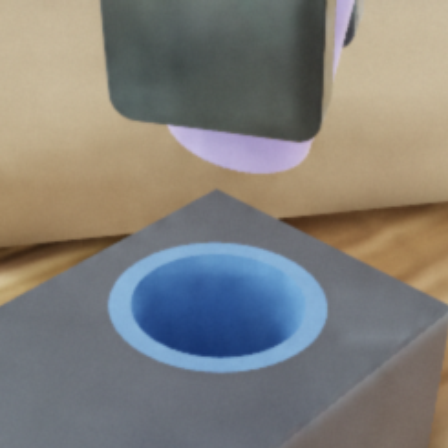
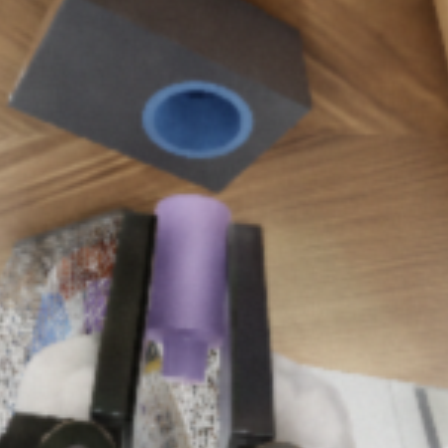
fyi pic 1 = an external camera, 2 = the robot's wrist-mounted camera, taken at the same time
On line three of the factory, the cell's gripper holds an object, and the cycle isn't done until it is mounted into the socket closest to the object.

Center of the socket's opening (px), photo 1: [219, 303]
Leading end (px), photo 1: [237, 131]
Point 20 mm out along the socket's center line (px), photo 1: [220, 163]
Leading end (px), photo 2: [193, 210]
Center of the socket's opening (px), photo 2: [197, 122]
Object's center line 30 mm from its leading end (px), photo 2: [183, 362]
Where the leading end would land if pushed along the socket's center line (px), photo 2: [196, 127]
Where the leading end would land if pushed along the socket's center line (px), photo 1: [235, 305]

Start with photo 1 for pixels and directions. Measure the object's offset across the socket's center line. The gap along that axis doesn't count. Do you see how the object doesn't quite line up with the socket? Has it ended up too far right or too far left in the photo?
It's ended up too far right.

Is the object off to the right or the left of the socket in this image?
The right

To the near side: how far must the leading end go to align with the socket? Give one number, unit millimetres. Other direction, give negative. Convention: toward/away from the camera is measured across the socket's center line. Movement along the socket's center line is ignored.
-0.4

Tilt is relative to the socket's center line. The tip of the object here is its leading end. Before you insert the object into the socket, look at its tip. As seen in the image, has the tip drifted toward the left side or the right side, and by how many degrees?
The left side, 10 degrees

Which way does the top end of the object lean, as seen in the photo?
Right

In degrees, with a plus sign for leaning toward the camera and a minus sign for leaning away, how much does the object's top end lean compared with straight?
+3°

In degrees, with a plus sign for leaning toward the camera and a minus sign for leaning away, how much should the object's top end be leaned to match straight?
-3°

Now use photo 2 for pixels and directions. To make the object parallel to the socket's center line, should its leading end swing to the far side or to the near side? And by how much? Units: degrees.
Far side, 11°

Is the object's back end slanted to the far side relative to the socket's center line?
Yes
